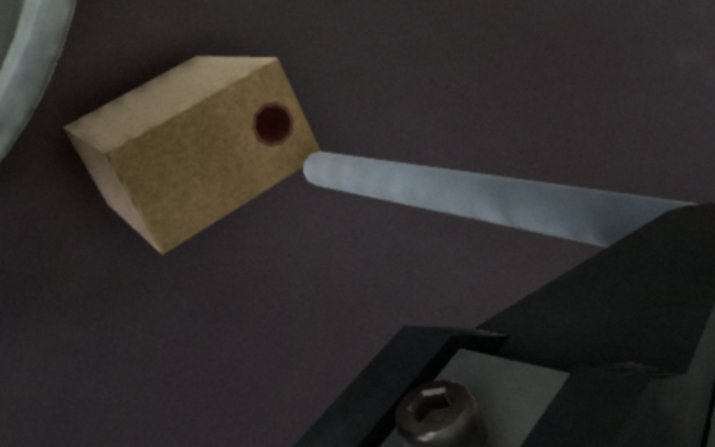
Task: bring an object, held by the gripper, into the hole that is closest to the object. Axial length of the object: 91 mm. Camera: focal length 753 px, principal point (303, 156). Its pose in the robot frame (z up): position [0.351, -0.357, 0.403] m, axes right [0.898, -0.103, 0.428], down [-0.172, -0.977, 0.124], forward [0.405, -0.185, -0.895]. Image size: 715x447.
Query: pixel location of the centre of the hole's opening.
(273, 124)
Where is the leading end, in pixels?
(315, 168)
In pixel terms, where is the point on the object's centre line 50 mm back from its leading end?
(513, 202)
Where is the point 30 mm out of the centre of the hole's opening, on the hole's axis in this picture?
(352, 141)
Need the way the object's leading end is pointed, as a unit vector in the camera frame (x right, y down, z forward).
[-0.51, -0.08, 0.86]
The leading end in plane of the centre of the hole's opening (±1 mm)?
yes
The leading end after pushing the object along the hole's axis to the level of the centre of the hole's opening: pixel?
(313, 167)
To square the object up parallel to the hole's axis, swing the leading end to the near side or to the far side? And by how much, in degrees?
far side, 4 deg
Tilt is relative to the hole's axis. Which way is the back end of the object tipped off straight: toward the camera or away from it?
The back end is tipped away from the camera.
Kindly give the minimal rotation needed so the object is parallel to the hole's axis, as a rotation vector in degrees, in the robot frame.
[2, -5, 0]
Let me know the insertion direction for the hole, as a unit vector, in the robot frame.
[0.00, 0.00, -1.00]
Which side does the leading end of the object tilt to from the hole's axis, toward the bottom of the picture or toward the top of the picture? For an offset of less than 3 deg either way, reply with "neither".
down
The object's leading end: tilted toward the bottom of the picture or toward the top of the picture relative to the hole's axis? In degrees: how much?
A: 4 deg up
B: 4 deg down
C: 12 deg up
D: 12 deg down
B
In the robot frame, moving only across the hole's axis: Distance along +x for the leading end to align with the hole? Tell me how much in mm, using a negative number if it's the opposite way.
-7
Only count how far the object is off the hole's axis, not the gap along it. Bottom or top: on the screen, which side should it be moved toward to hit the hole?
top
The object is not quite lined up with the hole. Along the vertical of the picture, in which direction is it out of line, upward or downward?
Downward
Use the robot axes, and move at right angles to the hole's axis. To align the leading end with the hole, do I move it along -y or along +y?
+y
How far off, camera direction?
10 mm too far from the camera.
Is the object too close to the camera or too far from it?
Too far
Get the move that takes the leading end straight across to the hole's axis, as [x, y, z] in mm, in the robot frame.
[-7.3, 9.4, 0.0]
